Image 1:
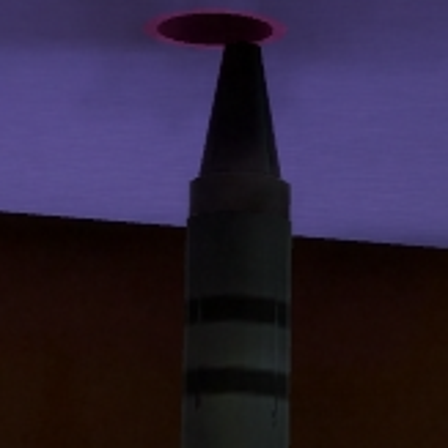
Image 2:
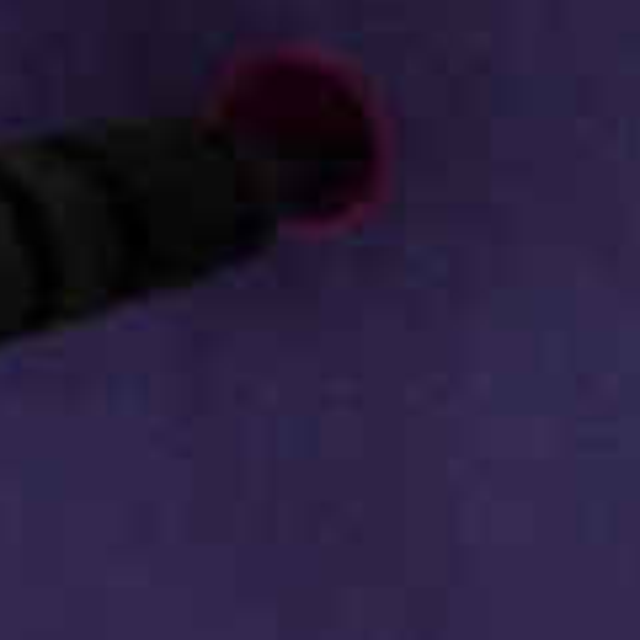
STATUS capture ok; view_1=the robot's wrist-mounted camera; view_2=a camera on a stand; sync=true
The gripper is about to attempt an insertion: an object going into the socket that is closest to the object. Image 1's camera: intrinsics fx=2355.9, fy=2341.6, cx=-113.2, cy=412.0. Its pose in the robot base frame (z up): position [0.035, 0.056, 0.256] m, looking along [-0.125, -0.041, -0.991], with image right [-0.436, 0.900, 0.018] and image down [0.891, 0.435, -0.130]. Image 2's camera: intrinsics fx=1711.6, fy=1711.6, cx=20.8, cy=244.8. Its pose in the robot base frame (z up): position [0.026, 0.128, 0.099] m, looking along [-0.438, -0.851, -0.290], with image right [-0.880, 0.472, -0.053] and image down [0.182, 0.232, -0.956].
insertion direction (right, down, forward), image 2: [0.62, -0.26, 0.74]
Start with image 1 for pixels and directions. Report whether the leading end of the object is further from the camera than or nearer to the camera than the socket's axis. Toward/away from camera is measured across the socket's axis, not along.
further
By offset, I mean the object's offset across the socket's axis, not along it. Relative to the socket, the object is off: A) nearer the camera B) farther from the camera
B
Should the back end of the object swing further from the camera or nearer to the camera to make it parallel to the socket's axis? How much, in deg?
5 degrees further
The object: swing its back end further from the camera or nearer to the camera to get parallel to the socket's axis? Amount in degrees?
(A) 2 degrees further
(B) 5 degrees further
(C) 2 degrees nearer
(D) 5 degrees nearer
B
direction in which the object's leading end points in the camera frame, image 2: [0.63, -0.17, 0.76]
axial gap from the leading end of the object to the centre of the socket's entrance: 0.6 mm
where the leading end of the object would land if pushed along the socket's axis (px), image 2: (338, 161)
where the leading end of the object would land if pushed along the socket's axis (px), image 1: (242, 33)
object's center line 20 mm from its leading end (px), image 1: (237, 284)
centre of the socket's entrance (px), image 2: (298, 143)
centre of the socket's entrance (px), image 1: (215, 29)
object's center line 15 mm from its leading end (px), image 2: (163, 209)
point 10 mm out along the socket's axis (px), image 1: (211, 154)
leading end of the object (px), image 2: (332, 164)
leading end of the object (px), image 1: (242, 41)
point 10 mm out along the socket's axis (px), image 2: (191, 189)
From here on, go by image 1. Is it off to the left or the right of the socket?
right
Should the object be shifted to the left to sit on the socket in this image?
Yes
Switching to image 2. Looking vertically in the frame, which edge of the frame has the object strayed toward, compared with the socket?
The bottom edge
